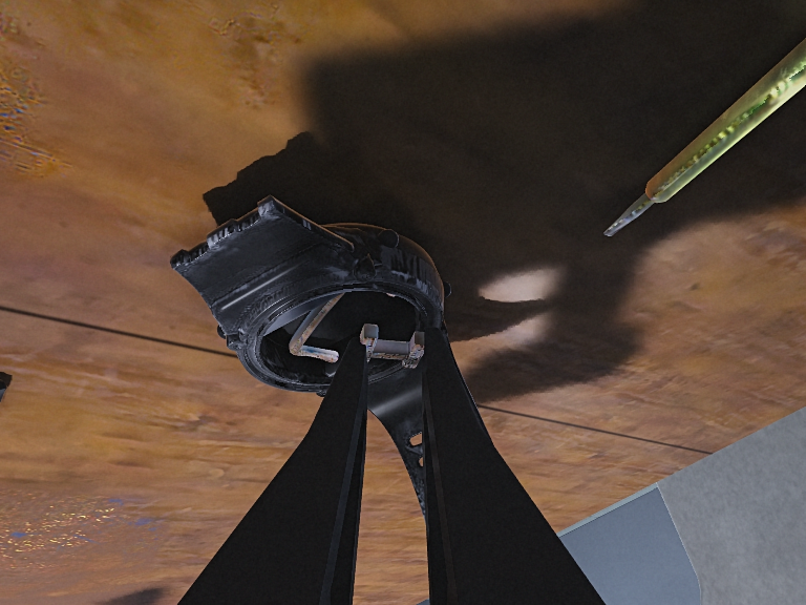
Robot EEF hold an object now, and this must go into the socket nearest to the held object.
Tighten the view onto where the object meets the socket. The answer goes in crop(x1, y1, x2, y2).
crop(170, 130, 560, 520)
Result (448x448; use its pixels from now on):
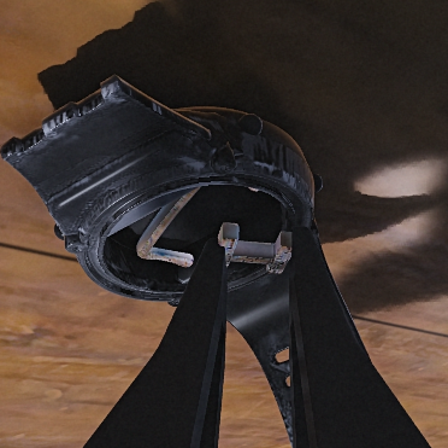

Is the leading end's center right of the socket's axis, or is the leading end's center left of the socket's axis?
Right

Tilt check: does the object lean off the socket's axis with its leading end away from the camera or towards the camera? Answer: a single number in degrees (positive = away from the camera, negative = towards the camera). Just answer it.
-4

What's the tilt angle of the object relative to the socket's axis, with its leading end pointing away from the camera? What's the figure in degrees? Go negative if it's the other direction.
-4

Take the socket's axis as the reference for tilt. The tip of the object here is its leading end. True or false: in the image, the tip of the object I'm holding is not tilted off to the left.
True

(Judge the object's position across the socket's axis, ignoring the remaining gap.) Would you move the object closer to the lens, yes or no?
No

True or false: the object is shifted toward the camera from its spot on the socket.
True
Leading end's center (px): x=253, y=240
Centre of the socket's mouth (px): x=198, y=242
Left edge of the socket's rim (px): x=105, y=264
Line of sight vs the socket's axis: 58 degrees
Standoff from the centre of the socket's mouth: 3 mm
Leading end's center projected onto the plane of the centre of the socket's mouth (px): x=250, y=227
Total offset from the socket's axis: 10 mm
